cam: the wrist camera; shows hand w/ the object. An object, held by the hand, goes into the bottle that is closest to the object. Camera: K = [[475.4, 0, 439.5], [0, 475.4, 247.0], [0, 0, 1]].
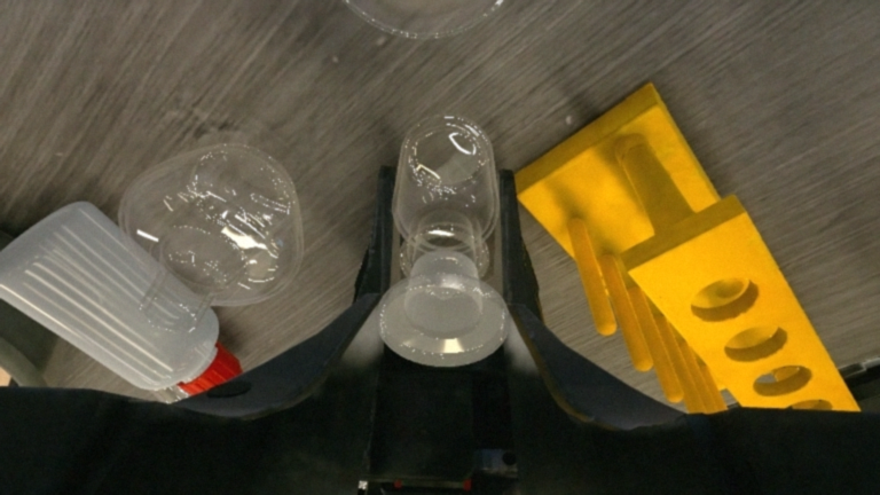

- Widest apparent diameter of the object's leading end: 67 px
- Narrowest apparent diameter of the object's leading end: 48 px
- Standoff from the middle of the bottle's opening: 18 mm

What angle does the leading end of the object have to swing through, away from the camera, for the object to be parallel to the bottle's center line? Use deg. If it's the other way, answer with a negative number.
-0.7
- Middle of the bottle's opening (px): [444, 263]
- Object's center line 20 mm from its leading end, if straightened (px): [443, 322]
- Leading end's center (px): [444, 274]

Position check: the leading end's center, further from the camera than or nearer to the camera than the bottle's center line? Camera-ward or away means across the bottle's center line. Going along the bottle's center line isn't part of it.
Nearer
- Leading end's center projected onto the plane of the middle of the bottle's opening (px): [445, 239]
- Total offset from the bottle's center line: 11 mm
